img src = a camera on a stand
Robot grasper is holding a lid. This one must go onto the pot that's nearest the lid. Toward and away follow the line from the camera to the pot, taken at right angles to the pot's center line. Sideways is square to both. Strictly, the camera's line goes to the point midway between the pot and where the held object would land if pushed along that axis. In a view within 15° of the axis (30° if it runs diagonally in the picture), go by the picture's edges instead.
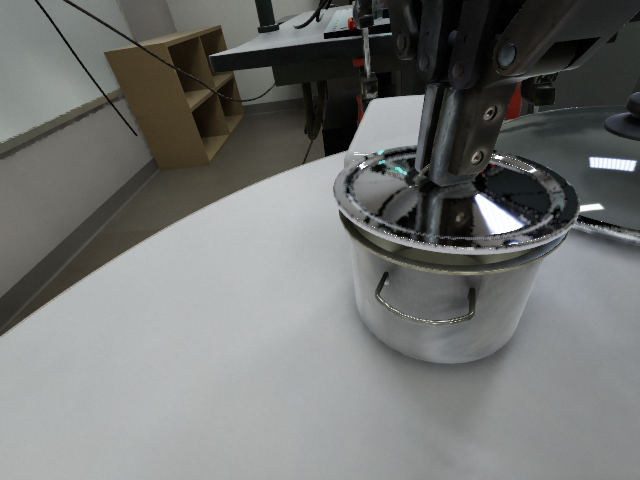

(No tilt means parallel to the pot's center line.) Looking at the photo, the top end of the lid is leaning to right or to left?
right

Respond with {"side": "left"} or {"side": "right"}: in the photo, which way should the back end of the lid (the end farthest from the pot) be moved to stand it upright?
{"side": "left"}

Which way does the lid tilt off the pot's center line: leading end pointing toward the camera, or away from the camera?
toward

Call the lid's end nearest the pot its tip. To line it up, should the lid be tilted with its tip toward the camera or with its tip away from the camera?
Tilt it 4° with its tip away from the camera.

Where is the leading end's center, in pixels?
(443, 187)

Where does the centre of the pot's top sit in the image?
(443, 198)

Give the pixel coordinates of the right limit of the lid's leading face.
(574, 198)

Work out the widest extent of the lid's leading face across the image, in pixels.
244

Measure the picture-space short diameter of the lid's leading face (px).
105

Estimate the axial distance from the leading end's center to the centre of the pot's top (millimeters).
6

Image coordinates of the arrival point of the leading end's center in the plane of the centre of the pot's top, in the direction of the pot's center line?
(441, 198)
